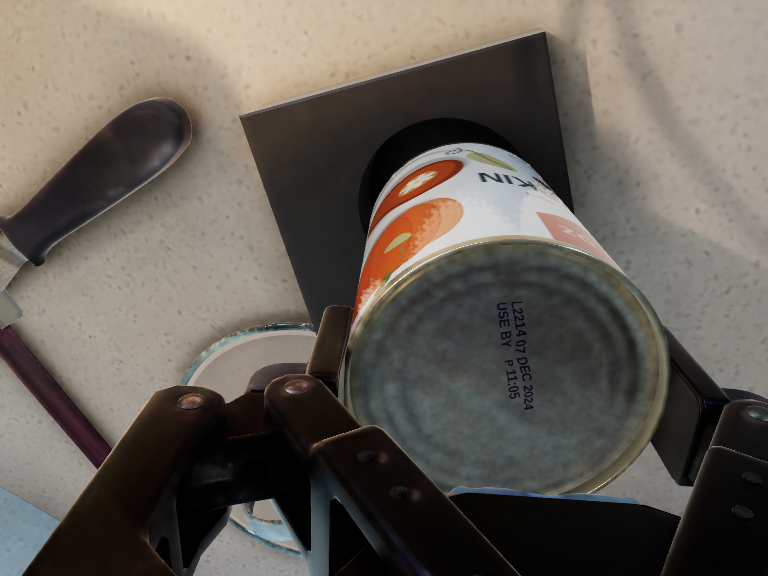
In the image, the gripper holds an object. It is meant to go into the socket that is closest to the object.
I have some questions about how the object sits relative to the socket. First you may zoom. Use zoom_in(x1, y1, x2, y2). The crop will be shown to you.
zoom_in(300, 60, 730, 490)
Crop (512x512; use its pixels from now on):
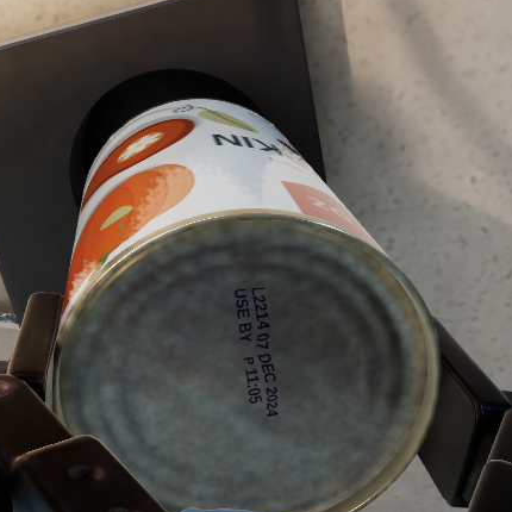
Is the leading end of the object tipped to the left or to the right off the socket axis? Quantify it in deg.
Left, 7 deg
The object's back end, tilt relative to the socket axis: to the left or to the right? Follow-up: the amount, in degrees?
Right, 7 deg
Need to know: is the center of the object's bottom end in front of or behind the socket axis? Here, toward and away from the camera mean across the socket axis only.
Behind
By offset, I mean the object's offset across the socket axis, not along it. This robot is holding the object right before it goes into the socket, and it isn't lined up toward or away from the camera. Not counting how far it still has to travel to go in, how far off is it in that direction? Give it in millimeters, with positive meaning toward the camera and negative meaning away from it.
-3 mm
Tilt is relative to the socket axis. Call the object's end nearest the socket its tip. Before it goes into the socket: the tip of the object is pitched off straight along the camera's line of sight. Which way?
Away from the lens
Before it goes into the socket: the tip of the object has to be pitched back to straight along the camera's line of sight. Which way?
Toward the lens
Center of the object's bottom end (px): (193, 210)
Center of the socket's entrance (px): (172, 176)
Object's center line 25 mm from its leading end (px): (200, 237)
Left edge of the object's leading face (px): (82, 193)
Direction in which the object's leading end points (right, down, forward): [0.03, -0.39, 0.92]
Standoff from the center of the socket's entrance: 20 mm
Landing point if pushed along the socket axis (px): (196, 190)
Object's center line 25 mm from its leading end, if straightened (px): (189, 239)
